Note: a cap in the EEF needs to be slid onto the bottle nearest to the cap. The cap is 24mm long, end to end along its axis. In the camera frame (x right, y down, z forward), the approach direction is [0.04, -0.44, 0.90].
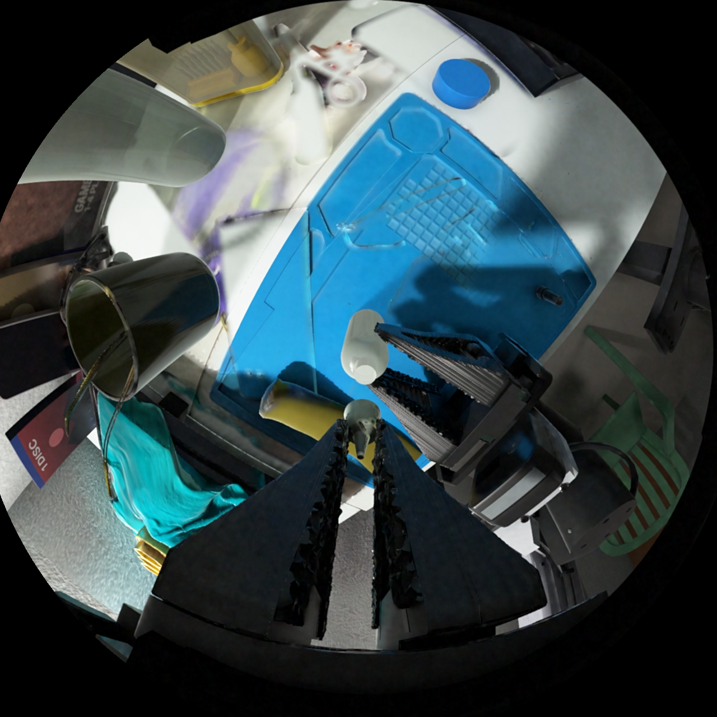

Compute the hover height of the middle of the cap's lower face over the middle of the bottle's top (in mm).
27 mm

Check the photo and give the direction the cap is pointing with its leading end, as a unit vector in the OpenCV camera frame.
[0.05, -0.45, 0.89]

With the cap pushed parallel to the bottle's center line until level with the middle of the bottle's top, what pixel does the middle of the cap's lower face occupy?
[364, 380]

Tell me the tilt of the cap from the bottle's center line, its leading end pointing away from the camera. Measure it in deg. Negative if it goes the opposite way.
-1

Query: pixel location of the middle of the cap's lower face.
[362, 413]

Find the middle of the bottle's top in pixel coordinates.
[365, 375]

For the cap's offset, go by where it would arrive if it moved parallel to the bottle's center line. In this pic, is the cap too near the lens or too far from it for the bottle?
Too far

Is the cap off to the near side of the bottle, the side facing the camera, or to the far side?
far

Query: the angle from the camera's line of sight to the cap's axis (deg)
39°

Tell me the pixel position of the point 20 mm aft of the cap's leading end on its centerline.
[360, 449]
